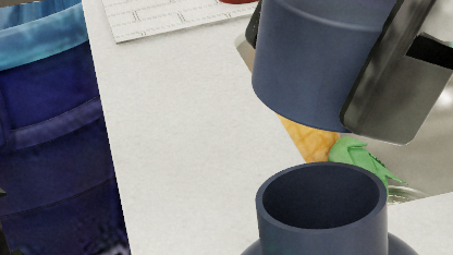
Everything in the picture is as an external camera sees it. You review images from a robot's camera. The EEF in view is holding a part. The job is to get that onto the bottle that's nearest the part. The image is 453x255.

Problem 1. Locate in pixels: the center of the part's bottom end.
[331, 92]

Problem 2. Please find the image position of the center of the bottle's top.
[320, 195]

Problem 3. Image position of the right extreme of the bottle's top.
[387, 191]

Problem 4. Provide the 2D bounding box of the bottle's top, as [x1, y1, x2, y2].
[255, 161, 387, 233]

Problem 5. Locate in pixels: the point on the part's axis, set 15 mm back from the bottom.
[342, 39]

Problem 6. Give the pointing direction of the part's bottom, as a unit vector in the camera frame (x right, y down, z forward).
[-0.07, 0.80, 0.59]

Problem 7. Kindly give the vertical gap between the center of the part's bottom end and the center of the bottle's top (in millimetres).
31

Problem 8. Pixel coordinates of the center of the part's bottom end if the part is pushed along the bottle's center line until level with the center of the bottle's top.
[336, 190]

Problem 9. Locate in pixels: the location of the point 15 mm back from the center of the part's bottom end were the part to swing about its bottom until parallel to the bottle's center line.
[328, 38]

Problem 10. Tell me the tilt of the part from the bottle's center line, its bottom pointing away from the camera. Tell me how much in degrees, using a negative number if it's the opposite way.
2

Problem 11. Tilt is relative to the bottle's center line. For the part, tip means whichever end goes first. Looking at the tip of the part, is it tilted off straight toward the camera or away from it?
Away

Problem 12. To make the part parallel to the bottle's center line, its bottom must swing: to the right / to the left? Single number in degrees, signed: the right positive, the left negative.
13

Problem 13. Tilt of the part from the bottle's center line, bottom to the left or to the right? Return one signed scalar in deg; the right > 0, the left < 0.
-13

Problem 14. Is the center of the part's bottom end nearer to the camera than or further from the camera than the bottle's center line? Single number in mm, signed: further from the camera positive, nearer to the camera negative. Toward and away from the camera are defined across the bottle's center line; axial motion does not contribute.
2

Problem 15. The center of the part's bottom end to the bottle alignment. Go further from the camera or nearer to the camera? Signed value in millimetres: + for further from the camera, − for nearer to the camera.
-2

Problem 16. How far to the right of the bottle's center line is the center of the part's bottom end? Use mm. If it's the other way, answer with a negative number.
5

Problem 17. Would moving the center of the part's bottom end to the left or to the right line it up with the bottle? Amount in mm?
5 mm left

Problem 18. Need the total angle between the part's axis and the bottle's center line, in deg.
13
